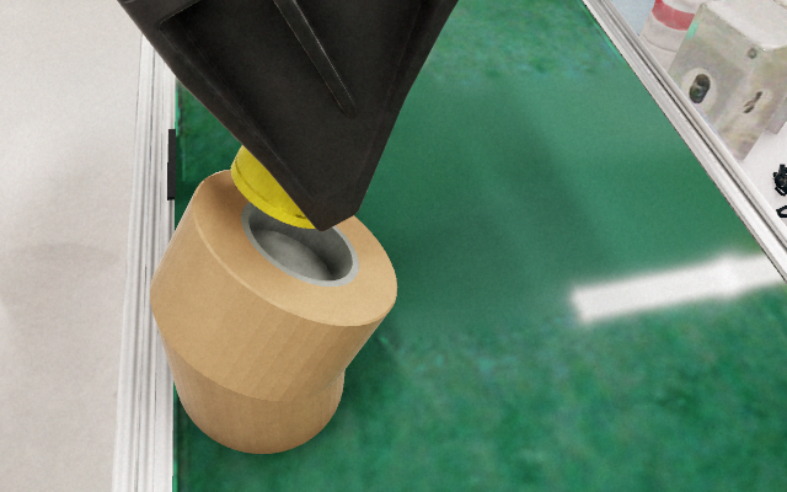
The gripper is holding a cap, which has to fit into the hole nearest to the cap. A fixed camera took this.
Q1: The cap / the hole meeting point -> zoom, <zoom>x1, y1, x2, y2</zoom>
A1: <zoom>120, 70, 400, 350</zoom>
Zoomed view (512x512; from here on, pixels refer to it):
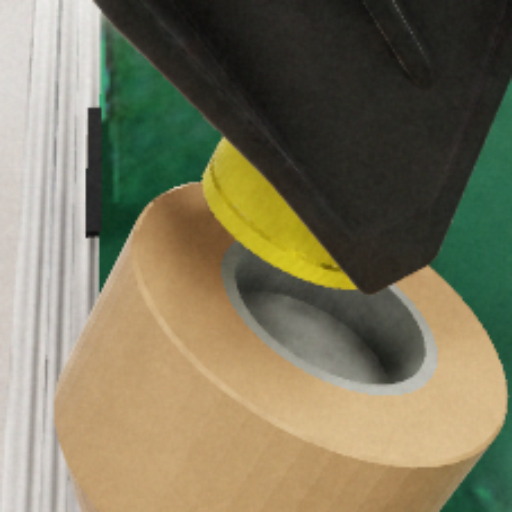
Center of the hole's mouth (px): (333, 309)
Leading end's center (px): (298, 221)
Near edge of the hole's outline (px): (305, 361)
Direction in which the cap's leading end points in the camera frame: [-0.52, 0.73, 0.44]
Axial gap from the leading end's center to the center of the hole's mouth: 11.1 mm
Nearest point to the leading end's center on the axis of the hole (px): (365, 258)
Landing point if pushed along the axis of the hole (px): (267, 274)
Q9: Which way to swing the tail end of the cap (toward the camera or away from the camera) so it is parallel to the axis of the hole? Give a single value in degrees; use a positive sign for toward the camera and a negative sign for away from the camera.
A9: +1
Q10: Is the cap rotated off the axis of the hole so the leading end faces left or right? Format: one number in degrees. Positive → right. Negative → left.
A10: 0
